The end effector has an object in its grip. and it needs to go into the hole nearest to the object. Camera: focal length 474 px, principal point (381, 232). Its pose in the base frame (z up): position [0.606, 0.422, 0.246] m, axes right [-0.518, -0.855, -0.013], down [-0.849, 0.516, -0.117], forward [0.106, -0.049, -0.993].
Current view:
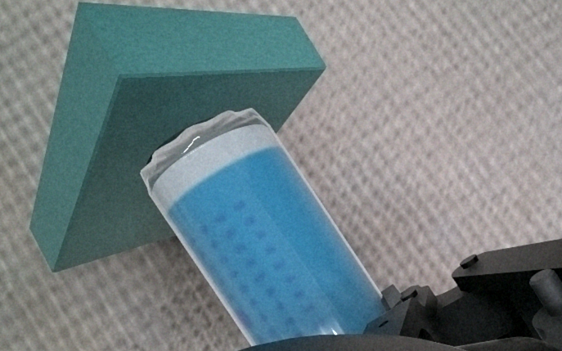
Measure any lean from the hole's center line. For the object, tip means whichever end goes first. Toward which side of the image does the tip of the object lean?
Left
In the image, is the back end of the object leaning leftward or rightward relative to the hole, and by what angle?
Rightward, 3.7°
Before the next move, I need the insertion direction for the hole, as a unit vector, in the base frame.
[1.00, 0.00, 0.00]
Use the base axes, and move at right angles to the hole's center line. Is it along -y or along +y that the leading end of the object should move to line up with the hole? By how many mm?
4 mm +y
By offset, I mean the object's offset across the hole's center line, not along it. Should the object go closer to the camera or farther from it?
Farther
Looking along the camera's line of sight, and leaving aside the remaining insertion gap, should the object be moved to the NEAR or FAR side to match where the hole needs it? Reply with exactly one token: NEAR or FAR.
FAR
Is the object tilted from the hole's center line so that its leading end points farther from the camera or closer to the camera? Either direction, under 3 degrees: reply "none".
closer
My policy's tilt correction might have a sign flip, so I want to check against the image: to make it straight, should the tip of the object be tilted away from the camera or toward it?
The tip should be tilted away from the camera.
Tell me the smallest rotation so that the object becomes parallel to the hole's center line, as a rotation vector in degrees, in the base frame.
[0, 8, -2]
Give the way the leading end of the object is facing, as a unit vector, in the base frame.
[0.99, 0.04, 0.14]
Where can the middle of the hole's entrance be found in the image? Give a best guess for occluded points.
(206, 150)
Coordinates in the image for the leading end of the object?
(201, 144)
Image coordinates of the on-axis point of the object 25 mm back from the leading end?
(242, 206)
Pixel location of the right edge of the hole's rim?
(261, 124)
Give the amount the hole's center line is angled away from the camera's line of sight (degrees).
65.8
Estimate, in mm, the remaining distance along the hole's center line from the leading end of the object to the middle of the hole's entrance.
9 mm
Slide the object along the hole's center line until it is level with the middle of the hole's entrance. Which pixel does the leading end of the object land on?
(189, 123)
